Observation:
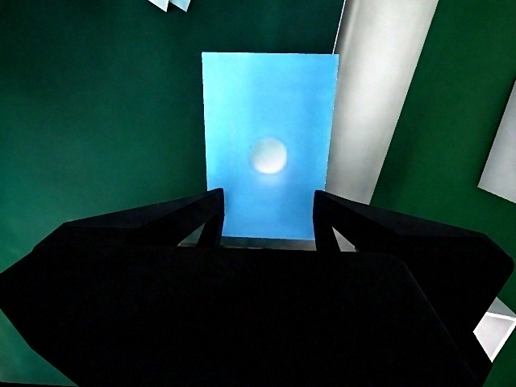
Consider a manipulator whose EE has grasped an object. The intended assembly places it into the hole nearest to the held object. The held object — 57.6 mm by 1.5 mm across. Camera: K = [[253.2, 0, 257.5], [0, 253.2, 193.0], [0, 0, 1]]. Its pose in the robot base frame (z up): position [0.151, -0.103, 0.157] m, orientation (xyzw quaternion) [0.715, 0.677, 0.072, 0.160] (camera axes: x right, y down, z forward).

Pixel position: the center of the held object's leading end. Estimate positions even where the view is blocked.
(263, 237)
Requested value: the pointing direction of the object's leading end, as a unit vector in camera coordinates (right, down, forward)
[-0.02, 0.95, 0.31]
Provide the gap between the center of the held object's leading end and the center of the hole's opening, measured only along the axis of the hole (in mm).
8.7
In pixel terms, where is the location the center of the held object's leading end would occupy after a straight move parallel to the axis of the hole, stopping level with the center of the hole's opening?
(263, 252)
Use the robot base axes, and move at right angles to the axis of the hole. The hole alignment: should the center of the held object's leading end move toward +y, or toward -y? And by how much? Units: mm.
18.1 mm -y
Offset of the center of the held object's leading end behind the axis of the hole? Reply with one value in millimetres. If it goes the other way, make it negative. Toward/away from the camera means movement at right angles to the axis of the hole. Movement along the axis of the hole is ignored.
-5.1
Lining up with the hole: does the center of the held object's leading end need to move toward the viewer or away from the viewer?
Away
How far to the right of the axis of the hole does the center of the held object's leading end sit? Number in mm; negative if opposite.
+17.6
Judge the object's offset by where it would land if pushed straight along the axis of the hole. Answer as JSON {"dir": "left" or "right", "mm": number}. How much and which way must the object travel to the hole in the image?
{"dir": "left", "mm": 17.6}
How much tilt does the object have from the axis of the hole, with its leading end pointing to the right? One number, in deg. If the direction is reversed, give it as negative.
-0.9
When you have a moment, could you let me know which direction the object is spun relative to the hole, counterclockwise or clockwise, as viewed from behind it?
Counterclockwise
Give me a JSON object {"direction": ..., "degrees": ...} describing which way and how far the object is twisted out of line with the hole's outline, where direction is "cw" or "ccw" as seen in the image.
{"direction": "ccw", "degrees": 4.0}
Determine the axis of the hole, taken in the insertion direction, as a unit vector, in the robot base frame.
[1.00, -0.08, 0.00]
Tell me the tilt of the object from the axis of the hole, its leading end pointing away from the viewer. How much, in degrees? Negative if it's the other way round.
-1.4
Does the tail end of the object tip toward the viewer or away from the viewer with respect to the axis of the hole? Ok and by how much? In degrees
1.4° away
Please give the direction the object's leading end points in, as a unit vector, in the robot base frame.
[1.00, -0.09, 0.03]
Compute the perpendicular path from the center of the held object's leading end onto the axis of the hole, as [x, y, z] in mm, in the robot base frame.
[-1.5, -18.1, -2.2]
